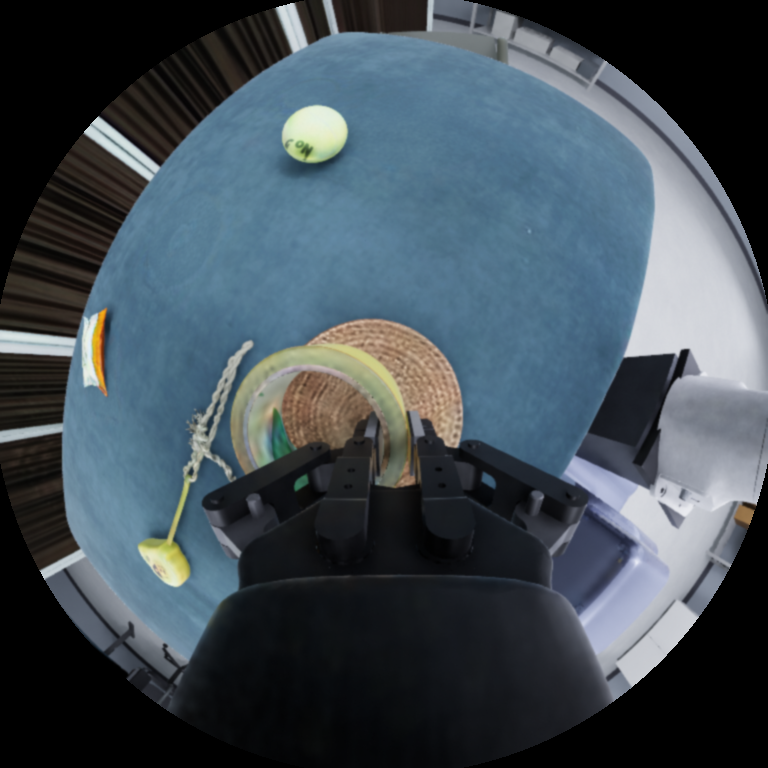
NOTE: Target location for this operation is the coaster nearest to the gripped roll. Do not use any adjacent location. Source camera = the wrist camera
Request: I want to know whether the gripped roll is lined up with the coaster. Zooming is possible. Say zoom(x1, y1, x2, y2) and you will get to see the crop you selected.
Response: zoom(140, 210, 550, 620)
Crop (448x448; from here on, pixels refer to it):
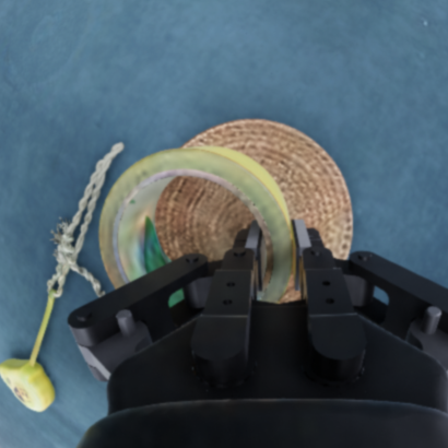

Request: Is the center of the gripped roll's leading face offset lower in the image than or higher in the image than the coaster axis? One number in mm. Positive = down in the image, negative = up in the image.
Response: -3.6

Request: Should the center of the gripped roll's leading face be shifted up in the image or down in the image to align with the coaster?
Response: down

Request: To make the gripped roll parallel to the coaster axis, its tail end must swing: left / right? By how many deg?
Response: 1° left

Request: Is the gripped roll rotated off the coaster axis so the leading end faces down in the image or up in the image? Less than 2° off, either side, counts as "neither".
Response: up

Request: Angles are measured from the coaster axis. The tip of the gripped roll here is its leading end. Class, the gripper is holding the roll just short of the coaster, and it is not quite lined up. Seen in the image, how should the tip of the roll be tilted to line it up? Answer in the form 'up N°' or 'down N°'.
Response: down 8°

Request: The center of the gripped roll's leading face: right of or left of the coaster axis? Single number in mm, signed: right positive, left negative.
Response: -19.7

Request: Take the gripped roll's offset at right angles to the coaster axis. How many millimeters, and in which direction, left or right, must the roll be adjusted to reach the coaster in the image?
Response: 19.7 mm, right

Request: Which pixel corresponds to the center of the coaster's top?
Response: (246, 225)

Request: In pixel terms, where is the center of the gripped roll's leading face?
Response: (209, 226)

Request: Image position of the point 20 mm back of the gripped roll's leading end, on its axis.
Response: (202, 236)

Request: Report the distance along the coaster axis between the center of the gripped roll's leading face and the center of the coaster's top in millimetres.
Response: Hard to tell when looking along the axis: probably 19 to 41 mm. A look from the side would help.

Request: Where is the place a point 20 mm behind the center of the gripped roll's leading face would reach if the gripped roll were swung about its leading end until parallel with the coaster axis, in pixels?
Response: (201, 231)
